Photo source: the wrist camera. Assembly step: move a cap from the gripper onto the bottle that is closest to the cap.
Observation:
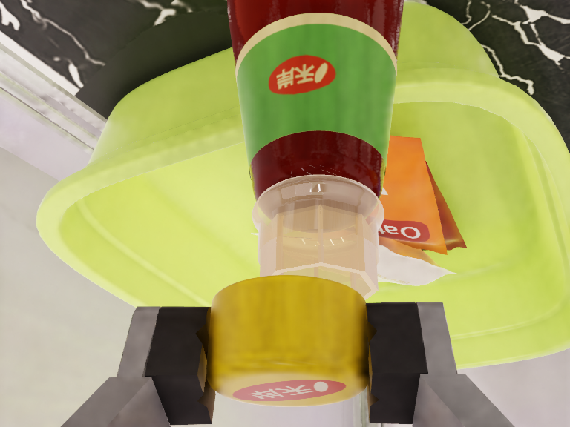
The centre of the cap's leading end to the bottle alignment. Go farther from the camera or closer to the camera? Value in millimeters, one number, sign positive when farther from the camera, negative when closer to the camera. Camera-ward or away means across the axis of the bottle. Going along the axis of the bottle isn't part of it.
7.1
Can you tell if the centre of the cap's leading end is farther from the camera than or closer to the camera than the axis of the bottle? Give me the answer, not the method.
Closer
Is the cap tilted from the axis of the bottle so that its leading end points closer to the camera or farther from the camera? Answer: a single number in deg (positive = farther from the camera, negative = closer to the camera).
-1
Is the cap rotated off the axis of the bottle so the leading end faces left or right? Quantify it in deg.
0°
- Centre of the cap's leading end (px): [288, 306]
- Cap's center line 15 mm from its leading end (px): [288, 380]
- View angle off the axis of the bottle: 65°
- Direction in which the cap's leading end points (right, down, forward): [0.01, -0.86, 0.50]
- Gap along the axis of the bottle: 6.9 mm
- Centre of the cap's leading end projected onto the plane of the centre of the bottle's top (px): [289, 275]
